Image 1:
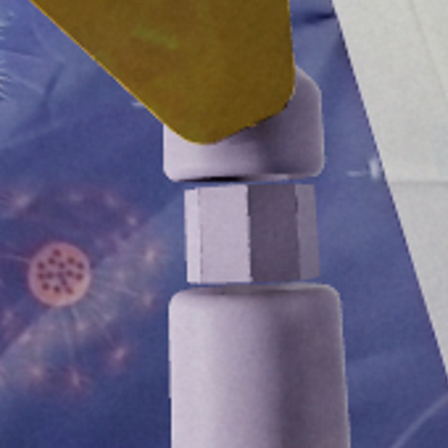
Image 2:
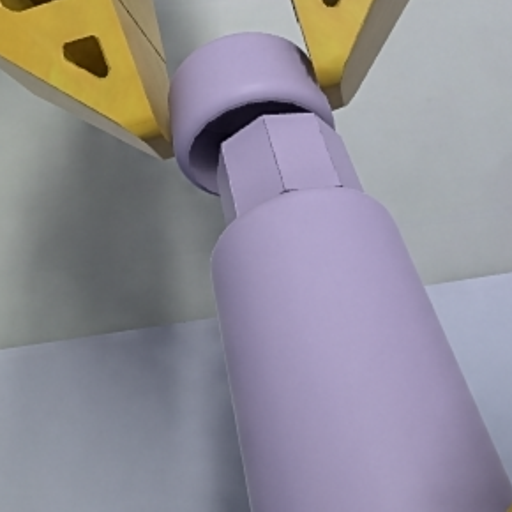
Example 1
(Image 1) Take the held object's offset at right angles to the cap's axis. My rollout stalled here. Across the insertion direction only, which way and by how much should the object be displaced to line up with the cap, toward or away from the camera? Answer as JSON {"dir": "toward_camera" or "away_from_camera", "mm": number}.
{"dir": "away_from_camera", "mm": 2.3}
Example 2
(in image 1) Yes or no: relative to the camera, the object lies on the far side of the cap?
No
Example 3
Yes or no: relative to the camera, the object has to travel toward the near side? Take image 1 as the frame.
No
